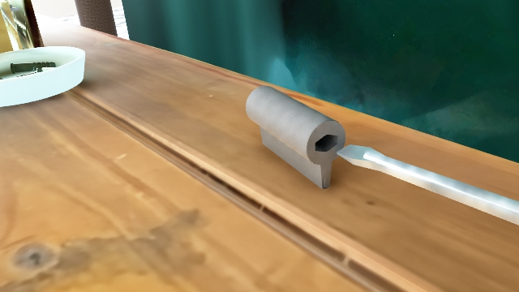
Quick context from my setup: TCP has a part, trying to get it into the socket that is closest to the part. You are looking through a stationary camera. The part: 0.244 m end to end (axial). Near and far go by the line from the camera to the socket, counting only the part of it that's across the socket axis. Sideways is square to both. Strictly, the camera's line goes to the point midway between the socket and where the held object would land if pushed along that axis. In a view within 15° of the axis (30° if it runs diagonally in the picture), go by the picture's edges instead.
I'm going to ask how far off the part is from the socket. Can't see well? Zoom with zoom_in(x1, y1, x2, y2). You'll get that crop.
zoom_in(290, 110, 390, 210)
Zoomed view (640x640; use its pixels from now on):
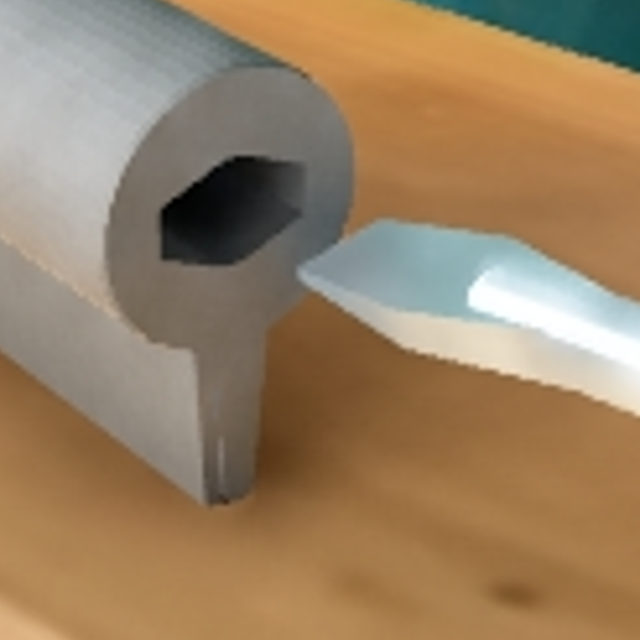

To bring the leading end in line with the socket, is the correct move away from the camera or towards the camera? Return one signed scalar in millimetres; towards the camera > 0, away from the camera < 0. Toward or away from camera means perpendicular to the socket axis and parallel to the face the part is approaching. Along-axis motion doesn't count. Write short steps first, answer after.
Leading end at [340, 249], socket at [232, 211]
Gap along the axis ≈ 0.3 mm
Pushed straight in, it lands at [337, 248]
Its miss has a component of 108.3 px away from the camera
Scale that way ≈ 11.21 px/mm
Offset = 108.3 / 11.21 = 9.7 mm
Answer: 9.7

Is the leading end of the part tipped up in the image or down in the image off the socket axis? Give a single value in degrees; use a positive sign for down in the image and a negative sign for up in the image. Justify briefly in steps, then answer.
Leading end at [340, 249]
20 mm back along its center line: [545, 324]
If it were straight, that would be at [547, 372]
The difference has a component of 40.4 px up in the image
At about 16.84 px/mm, that's 40.4 / 16.84 = 2.4 mm
Its rear end leans asin(2.4 / 20) = 7° that way, so its leading end points down in the image
Answer: 7

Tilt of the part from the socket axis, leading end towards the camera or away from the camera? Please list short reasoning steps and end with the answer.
If it were straight, the part would be seen about 45° from end-on
It's seen about 40° from end-on
Its rear end leans 45 - 40 = 5° towards the camera, so its leading end points away from the camera
Answer: away
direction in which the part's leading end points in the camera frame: [-0.44, -0.22, 0.87]
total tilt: 9°
